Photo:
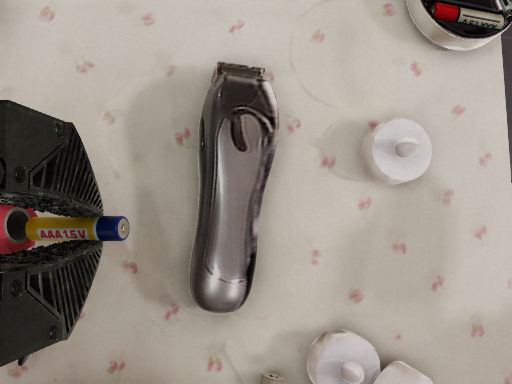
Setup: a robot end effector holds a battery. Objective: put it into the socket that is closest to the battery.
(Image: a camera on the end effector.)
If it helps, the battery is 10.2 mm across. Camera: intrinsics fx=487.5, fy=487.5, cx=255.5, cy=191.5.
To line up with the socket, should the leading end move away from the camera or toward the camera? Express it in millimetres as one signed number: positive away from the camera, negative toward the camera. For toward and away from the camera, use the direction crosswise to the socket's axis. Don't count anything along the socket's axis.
-4
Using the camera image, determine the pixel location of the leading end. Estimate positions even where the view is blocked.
[32, 228]
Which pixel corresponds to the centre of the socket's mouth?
[18, 225]
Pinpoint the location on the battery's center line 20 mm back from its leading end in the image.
[73, 228]
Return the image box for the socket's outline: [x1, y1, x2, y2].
[6, 210, 29, 240]
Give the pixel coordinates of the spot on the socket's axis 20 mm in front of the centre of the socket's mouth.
[58, 222]
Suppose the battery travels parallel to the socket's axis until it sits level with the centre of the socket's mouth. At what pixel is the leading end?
[25, 229]
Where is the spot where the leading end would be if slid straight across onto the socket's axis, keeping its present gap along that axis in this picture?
[26, 224]
